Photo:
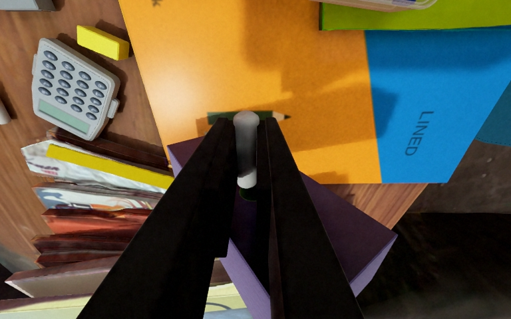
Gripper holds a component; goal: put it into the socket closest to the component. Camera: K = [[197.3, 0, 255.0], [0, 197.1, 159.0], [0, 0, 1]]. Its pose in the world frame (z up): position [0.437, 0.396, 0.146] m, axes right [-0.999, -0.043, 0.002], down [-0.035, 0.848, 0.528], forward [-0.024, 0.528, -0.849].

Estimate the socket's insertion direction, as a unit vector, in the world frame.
[-0.04, 1.00, 0.00]
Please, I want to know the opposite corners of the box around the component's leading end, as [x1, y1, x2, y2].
[237, 178, 256, 190]
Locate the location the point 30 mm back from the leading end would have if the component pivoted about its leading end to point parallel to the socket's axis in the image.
(245, 117)
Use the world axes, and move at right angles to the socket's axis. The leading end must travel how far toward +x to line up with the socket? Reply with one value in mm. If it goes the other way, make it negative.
-2.7
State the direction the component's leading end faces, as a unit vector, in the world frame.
[-0.02, 1.00, -0.03]
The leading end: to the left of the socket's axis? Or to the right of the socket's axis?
left
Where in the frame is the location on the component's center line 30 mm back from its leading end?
(246, 118)
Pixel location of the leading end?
(246, 184)
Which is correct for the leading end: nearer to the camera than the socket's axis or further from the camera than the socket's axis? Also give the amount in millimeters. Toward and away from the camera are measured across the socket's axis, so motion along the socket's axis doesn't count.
further, 1.5 mm
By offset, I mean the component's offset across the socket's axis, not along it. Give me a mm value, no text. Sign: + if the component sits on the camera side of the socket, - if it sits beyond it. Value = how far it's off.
-1.5
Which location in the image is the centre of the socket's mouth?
(253, 191)
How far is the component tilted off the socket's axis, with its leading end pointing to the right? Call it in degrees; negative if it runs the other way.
-1
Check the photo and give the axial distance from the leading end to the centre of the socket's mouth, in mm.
2.8 mm
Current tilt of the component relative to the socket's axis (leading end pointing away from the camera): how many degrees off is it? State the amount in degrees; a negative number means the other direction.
1
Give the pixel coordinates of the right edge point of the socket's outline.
(266, 191)
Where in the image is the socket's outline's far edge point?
(252, 183)
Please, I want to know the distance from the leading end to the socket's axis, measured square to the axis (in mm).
3.1 mm
